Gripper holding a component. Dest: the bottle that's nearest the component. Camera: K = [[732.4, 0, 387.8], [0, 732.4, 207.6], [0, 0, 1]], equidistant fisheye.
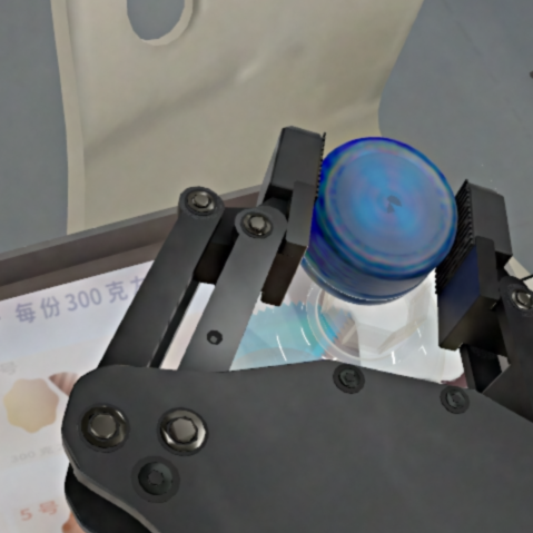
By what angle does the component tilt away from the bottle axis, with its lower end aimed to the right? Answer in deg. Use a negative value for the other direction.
-3
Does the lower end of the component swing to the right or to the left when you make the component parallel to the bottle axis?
right
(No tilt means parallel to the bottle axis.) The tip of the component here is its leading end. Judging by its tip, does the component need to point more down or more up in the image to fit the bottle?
down
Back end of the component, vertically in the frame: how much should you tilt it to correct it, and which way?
3°, up
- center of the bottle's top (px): (383, 287)
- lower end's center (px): (361, 236)
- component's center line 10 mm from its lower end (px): (377, 217)
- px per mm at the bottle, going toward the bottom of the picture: 3.7
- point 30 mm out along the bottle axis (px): (425, 232)
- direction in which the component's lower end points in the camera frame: [-0.36, 0.42, 0.84]
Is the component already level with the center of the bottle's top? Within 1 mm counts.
no
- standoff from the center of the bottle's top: 25 mm
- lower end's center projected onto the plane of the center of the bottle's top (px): (332, 282)
